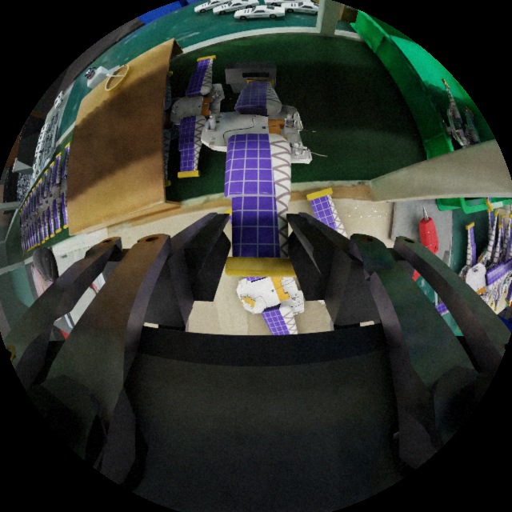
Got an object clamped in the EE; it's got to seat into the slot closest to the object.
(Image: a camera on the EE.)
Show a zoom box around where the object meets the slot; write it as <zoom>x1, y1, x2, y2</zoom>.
<zoom>210, 50, 310, 150</zoom>
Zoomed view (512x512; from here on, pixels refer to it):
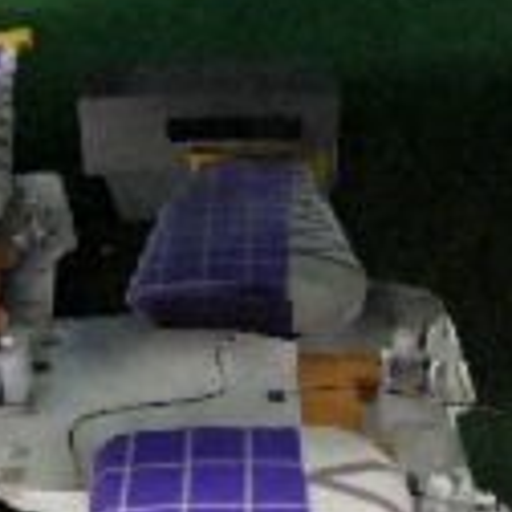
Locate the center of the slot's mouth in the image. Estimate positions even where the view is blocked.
[234, 128]
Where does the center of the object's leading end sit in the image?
[257, 157]
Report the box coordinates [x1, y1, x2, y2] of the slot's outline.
[166, 116, 303, 142]
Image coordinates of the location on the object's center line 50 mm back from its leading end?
[258, 206]
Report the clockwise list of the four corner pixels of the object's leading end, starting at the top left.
[190, 144], [324, 150], [322, 172], [190, 166]
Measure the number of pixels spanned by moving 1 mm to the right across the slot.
3.2
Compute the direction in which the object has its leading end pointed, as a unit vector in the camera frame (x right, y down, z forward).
[0.01, -0.95, 0.31]
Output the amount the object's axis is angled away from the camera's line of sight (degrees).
17°
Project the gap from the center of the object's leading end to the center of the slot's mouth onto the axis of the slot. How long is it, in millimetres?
Hard to tell at this size: probably 0 to 33 mm. A closer look would help.
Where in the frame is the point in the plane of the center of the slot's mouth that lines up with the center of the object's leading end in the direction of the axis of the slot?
[253, 143]
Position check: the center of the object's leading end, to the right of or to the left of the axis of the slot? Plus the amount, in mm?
right, 5 mm
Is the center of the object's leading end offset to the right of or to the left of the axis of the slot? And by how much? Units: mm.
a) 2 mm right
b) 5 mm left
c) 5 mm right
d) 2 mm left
c
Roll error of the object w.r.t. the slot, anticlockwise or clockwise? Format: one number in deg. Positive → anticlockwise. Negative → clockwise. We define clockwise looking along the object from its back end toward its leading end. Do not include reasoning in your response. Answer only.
-1
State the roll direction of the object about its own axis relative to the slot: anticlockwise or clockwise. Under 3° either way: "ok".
ok
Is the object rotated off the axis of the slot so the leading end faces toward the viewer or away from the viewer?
away
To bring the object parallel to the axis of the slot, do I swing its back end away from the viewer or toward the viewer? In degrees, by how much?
away, 8°
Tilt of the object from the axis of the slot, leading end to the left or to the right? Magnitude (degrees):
right, 3°
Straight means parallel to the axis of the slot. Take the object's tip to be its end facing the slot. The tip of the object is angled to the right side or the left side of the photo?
It is angled to the right side.
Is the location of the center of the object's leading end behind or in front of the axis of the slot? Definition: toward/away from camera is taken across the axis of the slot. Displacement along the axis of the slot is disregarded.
behind
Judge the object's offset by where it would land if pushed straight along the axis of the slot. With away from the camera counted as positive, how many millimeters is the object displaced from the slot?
7 mm
